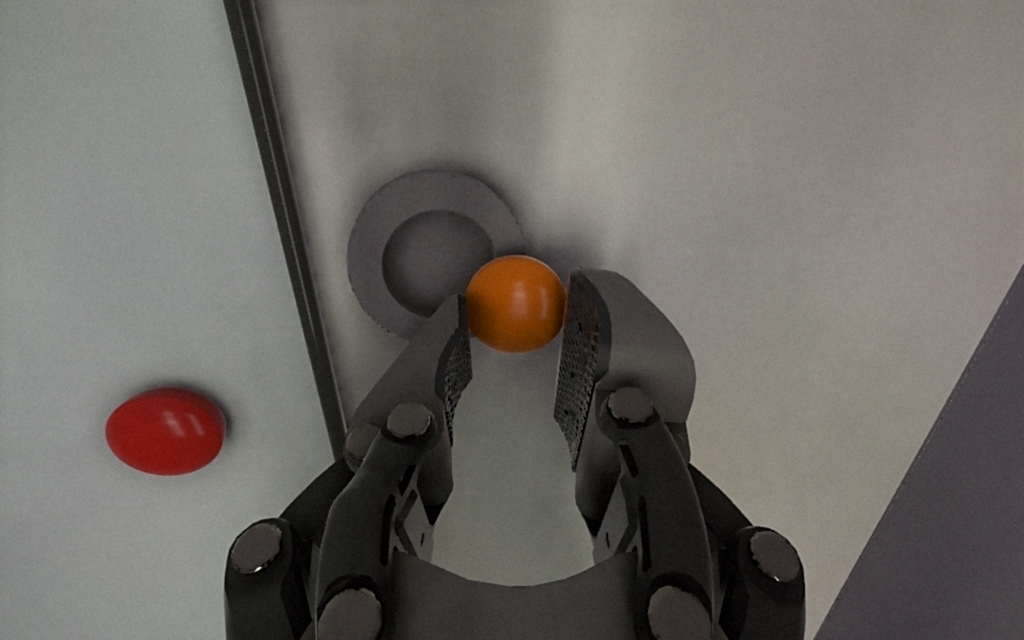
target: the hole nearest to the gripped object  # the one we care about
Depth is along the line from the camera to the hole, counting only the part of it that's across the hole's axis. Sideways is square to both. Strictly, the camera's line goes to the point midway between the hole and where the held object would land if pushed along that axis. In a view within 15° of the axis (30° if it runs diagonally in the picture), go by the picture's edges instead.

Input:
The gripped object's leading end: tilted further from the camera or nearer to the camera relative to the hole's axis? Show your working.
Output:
If it were straight, the gripped object would be seen about 27° from end-on
It's seen about 22° from end-on
Its tail end leans 27 - 22 = 5° nearer to the camera, so its leading end points further from the camera
Answer: Further
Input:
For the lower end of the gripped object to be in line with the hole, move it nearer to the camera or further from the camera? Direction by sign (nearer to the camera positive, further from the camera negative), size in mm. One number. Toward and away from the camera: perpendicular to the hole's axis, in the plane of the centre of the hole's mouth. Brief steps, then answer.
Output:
Leading end at (515, 300), hole at (441, 267)
Gap along the axis ≈ 6.2 mm
Pushed straight in, it lands at (511, 292)
Its miss has a component of 51.1 px further from the camera
Scale that way ≈ 3.04 px/mm
Offset = 51.1 / 3.04 = 16.8 mm
Answer: 16.8
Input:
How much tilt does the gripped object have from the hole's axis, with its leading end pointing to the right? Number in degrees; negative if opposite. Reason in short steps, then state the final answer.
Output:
Leading end at (515, 300)
10 mm back along its center line: (515, 313)
If it were straight, that would be at (523, 313)
The difference has a component of 7.1 px to the left
At about 3.52 px/mm, that's 7.1 / 3.52 = 2.0 mm
Its tail end leans asin(2.0 / 10) = 12° that way, so its leading end points to the right
Answer: 12
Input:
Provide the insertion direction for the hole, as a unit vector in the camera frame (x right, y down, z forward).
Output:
[-0.22, -0.42, 0.88]
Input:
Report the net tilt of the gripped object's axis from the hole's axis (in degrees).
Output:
13
